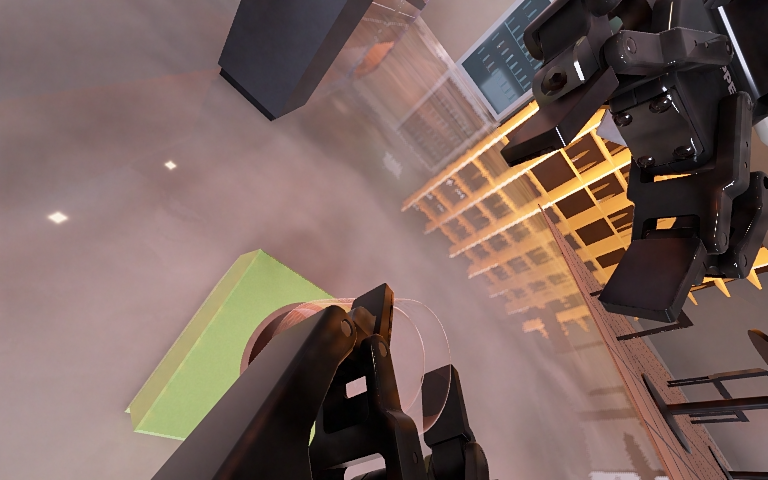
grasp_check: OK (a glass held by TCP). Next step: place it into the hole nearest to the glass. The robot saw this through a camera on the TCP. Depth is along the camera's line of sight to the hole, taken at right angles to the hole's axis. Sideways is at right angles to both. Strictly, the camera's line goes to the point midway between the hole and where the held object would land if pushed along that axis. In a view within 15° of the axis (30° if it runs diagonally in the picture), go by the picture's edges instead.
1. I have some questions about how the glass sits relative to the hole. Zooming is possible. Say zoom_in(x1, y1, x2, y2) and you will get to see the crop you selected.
zoom_in(160, 170, 470, 480)
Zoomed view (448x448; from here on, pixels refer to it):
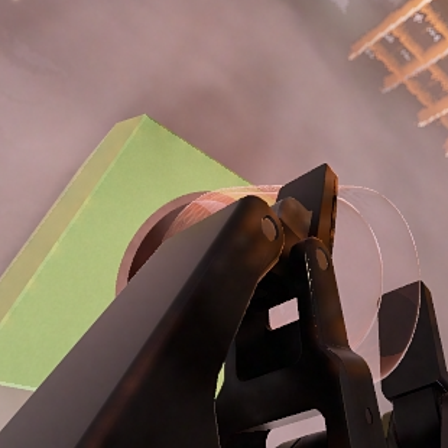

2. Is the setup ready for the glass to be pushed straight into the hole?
No. Swing the glass's back end 4 degrees toward the bottom of the picture and 5 degrees away from the viewer, pivoting on its leading end. Move the glass 6.5 mm toward the bottom of the picture and 4.9 mm away from the viewer. Then slide it straight in.
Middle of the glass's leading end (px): (231, 265)
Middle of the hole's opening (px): (199, 270)
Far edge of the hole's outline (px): (251, 285)
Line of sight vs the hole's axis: 31 degrees
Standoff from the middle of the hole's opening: 35.5 mm
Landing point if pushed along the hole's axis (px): (197, 256)
